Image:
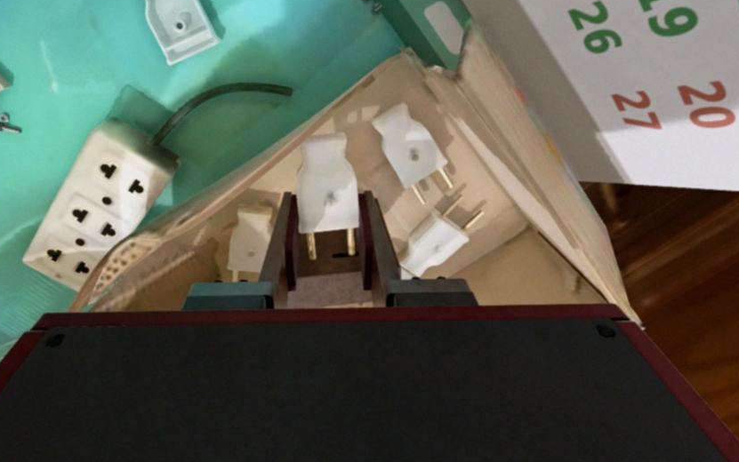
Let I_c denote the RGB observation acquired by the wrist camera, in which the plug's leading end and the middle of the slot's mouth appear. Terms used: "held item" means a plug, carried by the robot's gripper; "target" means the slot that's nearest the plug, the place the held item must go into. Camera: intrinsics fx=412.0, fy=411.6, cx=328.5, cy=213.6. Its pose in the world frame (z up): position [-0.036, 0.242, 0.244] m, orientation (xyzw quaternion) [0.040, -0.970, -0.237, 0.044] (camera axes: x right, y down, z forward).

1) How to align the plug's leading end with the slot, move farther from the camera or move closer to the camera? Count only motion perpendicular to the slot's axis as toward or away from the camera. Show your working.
Leading end at [332, 256], slot at [354, 254]
Gap along the axis ≈ 1.7 mm
Pushed straight in, it lands at [332, 259]
Its miss has a component of 3.2 px closer to the camera
Scale that way ≈ 1.13 px/mm
Offset = 3.2 / 1.13 = 2.8 mm
Answer: Farther
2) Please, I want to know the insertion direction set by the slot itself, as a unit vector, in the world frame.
[-0.18, 0.98, 0.00]
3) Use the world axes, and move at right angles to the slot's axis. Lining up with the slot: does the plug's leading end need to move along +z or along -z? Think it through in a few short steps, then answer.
Move right ≈ 11.2 mm, along [-0.98, -0.18, 0.05]
Move farther from the camera ≈ 2.8 mm, along [-0.05, -0.01, -1.00]
z: 11.2 × 0.05 + 2.8 × -1.0 = -2.2 mm
Answer: -z
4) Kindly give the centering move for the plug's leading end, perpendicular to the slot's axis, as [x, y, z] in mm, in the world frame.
[-11.1, -2.1, -2.2]
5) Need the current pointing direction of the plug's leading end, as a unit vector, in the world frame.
[-0.18, 0.98, 0.02]
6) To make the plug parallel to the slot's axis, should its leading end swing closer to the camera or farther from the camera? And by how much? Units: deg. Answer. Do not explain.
1° farther
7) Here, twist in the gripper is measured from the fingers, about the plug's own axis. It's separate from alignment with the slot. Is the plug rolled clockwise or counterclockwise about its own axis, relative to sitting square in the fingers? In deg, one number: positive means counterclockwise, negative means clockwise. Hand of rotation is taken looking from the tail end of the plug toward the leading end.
3
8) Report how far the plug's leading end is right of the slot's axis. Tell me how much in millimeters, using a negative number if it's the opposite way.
-11.2
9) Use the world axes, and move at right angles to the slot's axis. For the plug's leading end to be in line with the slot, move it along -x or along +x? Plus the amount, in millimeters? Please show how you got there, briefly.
Move right ≈ 11.2 mm, along [-0.98, -0.18, 0.05]
Move farther from the camera ≈ 2.8 mm, along [-0.05, -0.01, -1.00]
x: 11.2 × -0.98 + 2.8 × -0.05 = -11.1 mm
Answer: 11.1 mm -x
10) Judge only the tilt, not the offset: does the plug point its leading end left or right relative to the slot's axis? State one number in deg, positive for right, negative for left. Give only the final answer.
0
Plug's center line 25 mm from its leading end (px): [327, 211]
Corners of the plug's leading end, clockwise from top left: [309, 257], [354, 252], [355, 255], [309, 260]
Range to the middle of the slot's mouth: 20.7 cm
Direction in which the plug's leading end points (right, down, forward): [0.09, 0.89, 0.45]
